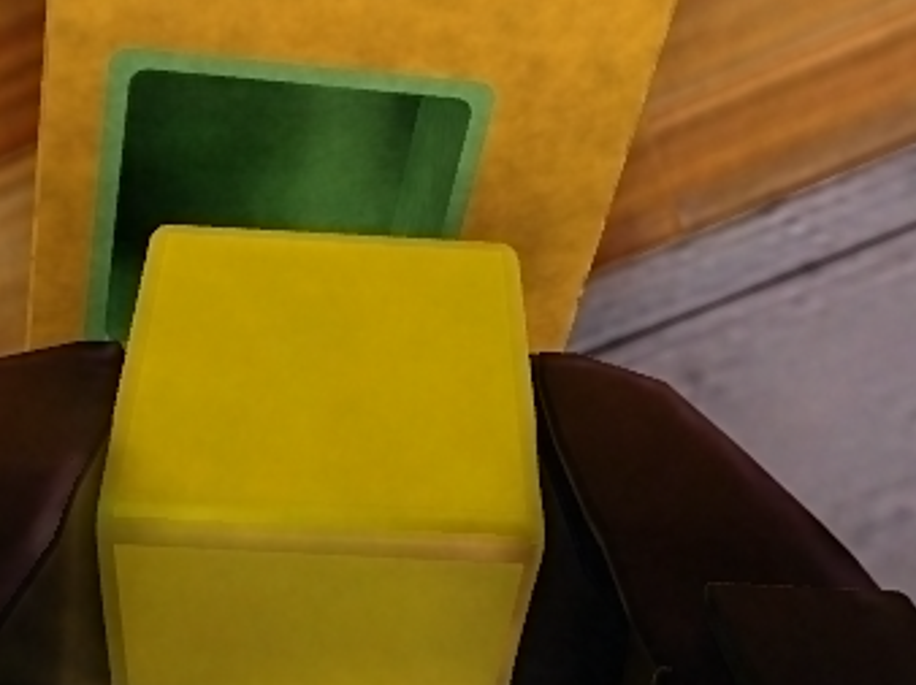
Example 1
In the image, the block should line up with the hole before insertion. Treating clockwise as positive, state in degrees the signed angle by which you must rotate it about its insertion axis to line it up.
+7.4°

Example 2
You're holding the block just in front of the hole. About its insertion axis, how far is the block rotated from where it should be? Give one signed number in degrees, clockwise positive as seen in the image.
-7.4°

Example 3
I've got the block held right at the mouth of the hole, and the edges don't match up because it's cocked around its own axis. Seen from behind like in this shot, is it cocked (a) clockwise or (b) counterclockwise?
b

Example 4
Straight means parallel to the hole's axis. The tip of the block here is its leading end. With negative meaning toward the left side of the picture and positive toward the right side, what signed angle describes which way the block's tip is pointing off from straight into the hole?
+9.8°

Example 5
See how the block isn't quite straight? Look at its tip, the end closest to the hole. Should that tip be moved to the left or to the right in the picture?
Left

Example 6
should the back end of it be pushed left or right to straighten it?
right

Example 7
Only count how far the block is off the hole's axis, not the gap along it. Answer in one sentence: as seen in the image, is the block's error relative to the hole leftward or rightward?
Its error is rightward.

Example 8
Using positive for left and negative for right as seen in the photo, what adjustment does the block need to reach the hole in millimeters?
+2.3 mm

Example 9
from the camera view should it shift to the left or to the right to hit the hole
to the left

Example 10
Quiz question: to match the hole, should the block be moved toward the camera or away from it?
Toward it

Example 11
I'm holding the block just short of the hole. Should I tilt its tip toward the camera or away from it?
Away from the camera.

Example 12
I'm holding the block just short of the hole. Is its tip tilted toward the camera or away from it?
Toward the camera.

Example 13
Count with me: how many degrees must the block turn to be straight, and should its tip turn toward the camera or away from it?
6.8 degrees, away from the camera.
